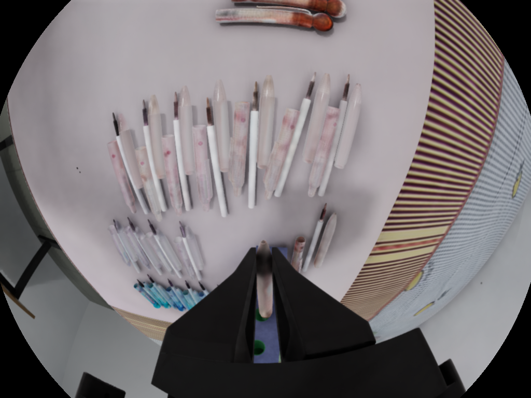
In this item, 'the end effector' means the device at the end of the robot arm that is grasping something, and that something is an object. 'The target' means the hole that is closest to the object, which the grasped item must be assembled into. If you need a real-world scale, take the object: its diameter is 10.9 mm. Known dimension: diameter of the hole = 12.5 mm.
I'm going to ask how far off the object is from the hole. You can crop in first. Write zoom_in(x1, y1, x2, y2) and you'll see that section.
zoom_in(230, 260, 330, 360)
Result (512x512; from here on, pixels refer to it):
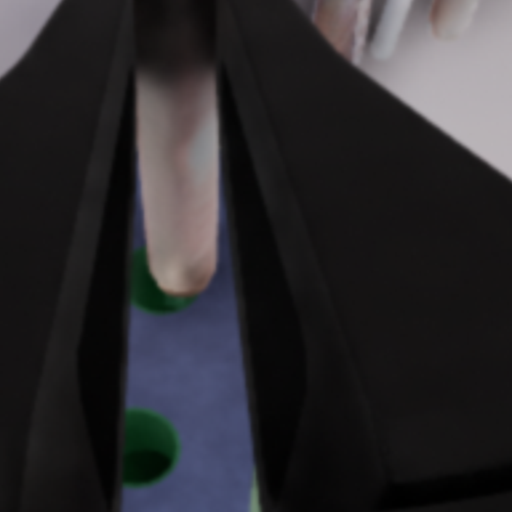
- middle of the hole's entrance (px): (161, 278)
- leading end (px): (183, 274)
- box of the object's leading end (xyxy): [155, 251, 210, 297]
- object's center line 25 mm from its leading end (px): (180, 203)
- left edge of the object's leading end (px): (155, 276)
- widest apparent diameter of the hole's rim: 76 px
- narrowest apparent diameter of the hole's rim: 65 px
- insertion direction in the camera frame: [0.02, 0.83, 0.55]
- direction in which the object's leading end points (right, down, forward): [0.02, 0.87, 0.49]
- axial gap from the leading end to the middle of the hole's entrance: 1.2 mm
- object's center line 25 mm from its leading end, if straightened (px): (180, 213)
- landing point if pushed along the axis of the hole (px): (183, 276)
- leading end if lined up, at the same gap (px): (161, 275)

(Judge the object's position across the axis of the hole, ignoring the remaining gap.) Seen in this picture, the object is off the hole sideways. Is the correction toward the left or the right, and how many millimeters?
Toward the left, 3.6 mm

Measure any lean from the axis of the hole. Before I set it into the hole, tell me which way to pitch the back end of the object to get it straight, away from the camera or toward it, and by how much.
Toward the camera by 4°

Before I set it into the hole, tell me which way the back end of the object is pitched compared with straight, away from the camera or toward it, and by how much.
Away from the camera by 4°
